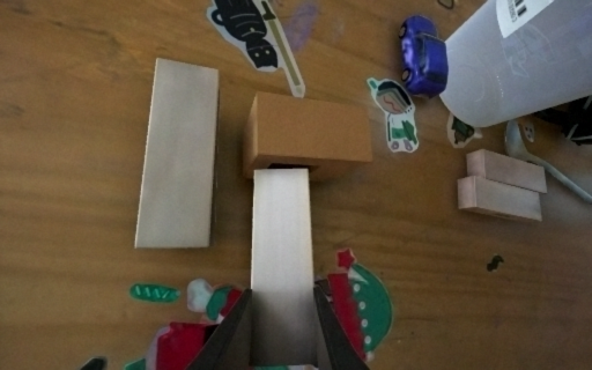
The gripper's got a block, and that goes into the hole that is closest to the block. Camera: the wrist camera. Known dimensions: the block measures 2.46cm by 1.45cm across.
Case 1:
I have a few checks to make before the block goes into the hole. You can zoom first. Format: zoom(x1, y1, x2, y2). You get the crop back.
zoom(150, 50, 450, 350)
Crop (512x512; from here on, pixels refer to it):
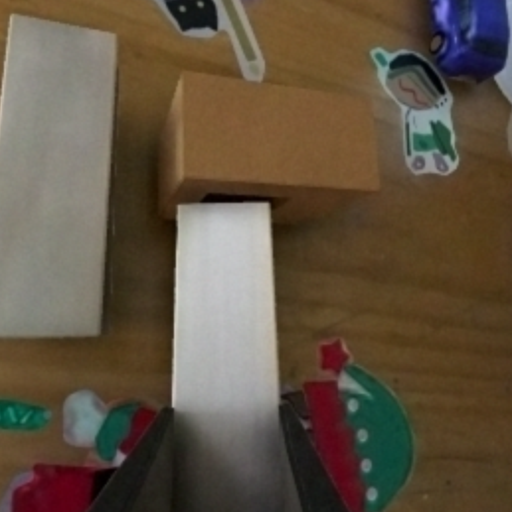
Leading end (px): [224, 212]
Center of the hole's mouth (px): [243, 202]
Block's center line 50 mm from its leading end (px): [227, 404]
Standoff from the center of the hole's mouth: 5 mm
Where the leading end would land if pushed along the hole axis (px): [224, 195]
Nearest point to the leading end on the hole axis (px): [244, 218]
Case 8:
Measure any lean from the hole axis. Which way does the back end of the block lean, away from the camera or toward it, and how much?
Toward the camera, 9 degrees.
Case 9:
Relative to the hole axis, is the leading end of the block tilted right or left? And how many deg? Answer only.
0°
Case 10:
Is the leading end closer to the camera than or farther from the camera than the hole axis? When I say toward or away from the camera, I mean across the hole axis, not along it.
Closer
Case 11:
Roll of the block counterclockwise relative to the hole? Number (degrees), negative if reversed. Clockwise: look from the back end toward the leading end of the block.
17
